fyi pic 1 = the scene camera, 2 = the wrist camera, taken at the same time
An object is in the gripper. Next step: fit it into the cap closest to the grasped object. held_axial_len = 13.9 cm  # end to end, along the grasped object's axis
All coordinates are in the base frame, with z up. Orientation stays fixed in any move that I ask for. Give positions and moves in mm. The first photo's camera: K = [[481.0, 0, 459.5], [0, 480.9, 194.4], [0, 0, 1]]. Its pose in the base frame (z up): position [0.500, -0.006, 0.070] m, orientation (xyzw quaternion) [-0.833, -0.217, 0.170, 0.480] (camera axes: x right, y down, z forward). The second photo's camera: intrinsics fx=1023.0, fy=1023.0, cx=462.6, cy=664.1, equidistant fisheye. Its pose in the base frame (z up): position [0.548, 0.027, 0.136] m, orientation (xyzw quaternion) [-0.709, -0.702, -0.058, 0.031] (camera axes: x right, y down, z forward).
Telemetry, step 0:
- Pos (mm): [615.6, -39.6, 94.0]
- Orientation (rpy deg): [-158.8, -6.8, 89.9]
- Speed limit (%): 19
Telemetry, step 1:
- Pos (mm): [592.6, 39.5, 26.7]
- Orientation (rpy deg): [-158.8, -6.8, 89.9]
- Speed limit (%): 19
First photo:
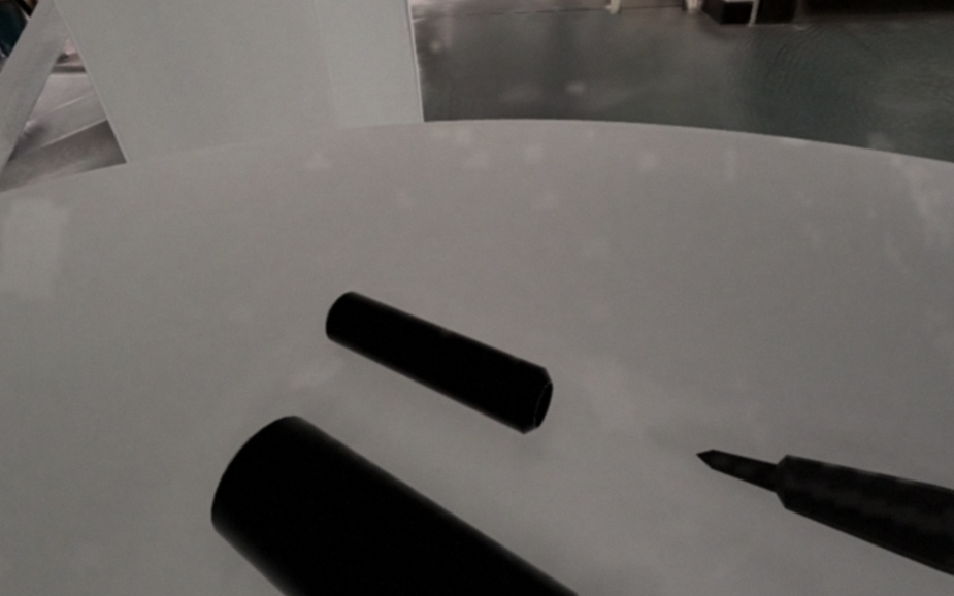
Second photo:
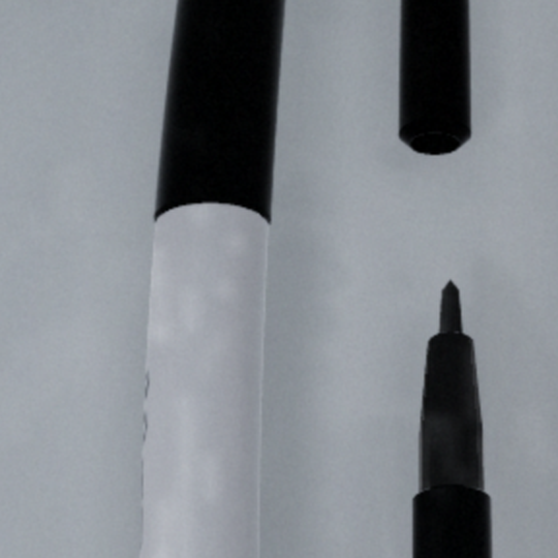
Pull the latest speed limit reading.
19%
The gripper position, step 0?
[615.6, -39.6, 94.0]
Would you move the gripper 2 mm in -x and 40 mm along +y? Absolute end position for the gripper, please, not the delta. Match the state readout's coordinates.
[590.6, 79.5, 26.7]
